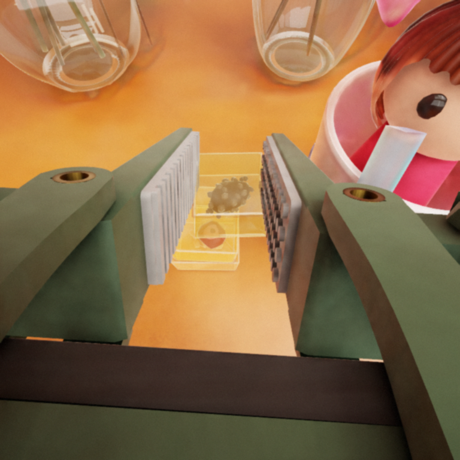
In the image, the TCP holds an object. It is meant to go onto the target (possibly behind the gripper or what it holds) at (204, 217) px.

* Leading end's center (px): (229, 204)
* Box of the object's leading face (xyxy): [193, 174, 267, 239]
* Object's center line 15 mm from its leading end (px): (229, 182)
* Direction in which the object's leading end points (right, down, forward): [-0.02, 0.48, 0.88]
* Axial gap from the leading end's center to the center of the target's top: 4.6 mm
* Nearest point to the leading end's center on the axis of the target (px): (204, 212)
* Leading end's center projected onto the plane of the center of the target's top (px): (229, 209)

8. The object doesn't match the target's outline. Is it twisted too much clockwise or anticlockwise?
anticlockwise

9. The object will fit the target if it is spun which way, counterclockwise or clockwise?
clockwise

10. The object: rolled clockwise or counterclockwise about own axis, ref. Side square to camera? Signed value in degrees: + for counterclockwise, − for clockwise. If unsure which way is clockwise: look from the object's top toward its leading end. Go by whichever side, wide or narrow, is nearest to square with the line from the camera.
4.0

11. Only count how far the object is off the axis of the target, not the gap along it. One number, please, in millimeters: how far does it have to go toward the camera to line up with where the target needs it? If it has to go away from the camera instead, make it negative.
+3.3 mm

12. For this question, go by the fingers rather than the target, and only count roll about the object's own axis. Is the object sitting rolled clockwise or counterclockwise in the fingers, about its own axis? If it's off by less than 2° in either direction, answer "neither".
Counterclockwise

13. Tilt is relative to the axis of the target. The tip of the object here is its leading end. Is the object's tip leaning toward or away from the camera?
It's leaning toward the camera.
